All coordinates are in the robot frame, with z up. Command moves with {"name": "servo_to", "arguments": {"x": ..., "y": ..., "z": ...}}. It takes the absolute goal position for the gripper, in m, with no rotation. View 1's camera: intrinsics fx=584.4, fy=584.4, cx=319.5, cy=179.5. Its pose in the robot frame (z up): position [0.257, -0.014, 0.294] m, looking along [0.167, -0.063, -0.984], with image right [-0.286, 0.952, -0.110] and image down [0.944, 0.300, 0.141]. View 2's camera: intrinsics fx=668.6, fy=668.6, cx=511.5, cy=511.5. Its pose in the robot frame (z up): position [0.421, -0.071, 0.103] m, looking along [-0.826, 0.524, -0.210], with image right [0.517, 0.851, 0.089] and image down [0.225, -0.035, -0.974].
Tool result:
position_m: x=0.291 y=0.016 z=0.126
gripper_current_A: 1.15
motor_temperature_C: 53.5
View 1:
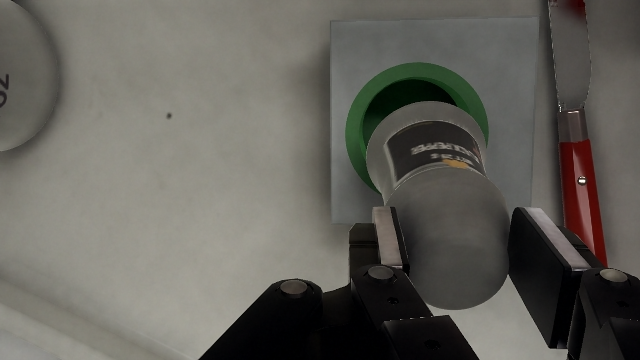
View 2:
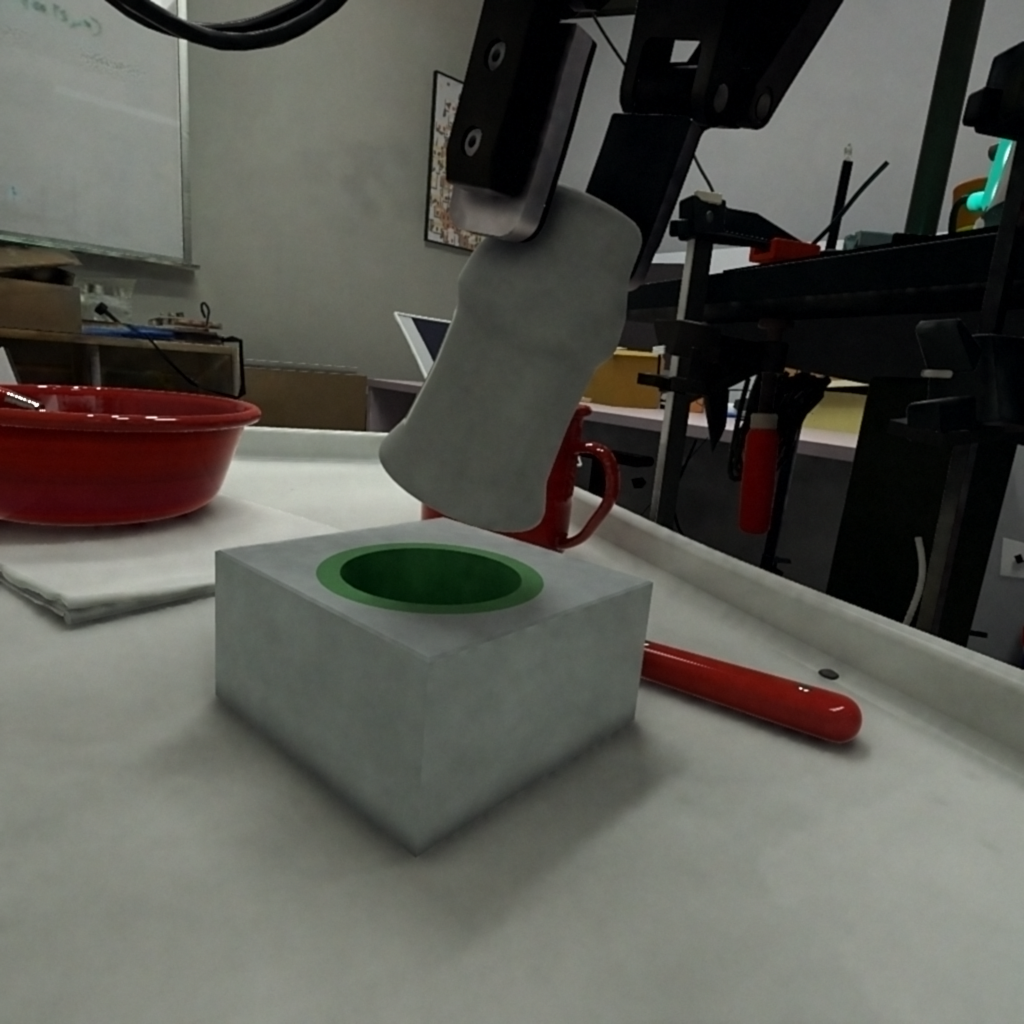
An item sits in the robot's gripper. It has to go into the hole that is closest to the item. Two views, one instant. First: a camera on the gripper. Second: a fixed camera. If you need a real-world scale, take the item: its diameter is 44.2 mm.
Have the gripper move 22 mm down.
{"name": "servo_to", "arguments": {"x": 0.291, "y": 0.016, "z": 0.104}}

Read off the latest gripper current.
1.15 A
